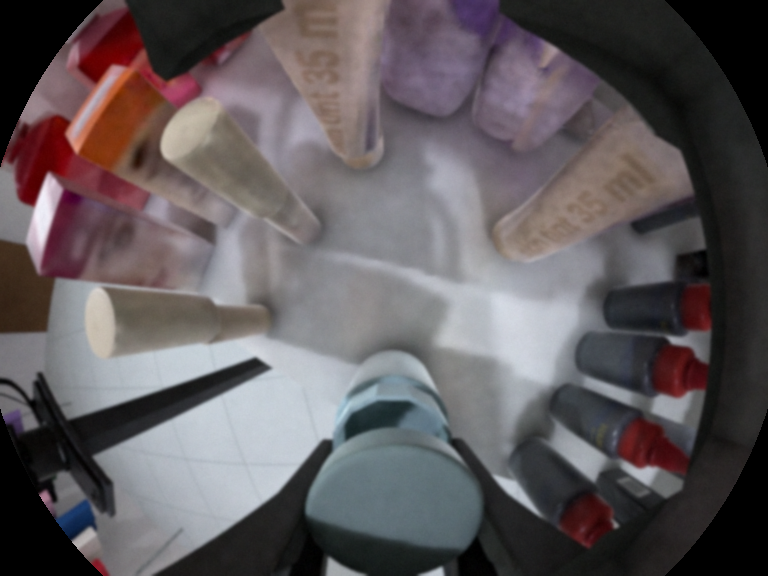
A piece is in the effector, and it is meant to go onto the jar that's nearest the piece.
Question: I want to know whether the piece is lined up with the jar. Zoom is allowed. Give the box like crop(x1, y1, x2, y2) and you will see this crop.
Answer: crop(240, 326, 490, 576)
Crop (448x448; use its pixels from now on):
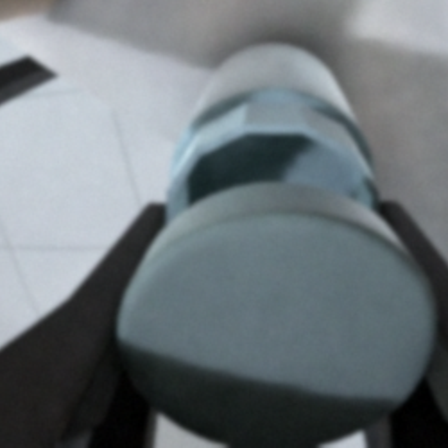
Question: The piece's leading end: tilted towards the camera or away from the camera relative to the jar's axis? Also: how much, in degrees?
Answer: Away, 10 degrees
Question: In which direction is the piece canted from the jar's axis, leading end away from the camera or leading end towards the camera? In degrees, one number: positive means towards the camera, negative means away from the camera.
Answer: -10
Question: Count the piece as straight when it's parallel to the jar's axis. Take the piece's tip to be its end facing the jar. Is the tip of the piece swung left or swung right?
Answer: It's swung left.
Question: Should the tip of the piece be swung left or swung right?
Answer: It should be swung right.
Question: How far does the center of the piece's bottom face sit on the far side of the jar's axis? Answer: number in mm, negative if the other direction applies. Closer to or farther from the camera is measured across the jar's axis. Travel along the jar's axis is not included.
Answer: 10
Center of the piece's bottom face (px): (275, 300)
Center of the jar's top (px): (272, 221)
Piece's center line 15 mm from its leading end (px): (279, 351)
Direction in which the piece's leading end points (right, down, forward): [0.00, 0.23, 0.97]
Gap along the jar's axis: 10 mm
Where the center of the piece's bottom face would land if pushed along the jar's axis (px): (275, 267)
